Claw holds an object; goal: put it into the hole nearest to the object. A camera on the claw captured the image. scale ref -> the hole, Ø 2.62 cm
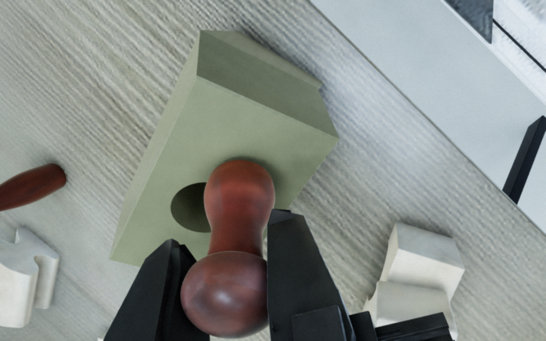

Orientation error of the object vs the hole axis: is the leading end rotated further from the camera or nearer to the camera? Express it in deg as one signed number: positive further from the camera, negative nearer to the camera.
0
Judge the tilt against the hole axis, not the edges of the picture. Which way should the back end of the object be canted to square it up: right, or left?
It should be canted right.
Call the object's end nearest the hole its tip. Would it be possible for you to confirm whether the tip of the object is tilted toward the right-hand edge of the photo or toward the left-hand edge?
It is tilted toward the right-hand edge.
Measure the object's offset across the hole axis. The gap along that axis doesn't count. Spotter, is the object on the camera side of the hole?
Yes
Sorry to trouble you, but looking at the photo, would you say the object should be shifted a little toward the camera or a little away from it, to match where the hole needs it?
away
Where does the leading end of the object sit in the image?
[240, 185]
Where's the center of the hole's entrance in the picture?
[205, 208]
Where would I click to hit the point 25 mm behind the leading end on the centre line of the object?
[236, 235]
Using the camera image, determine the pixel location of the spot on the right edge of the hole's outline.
[239, 207]
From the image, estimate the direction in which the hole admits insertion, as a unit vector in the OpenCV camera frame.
[-0.11, -0.61, 0.79]
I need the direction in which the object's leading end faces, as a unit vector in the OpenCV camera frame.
[-0.02, -0.61, 0.79]
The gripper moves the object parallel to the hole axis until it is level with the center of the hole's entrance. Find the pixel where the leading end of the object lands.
[240, 181]
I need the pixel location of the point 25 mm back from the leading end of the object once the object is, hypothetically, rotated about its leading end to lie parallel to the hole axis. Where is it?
[244, 235]
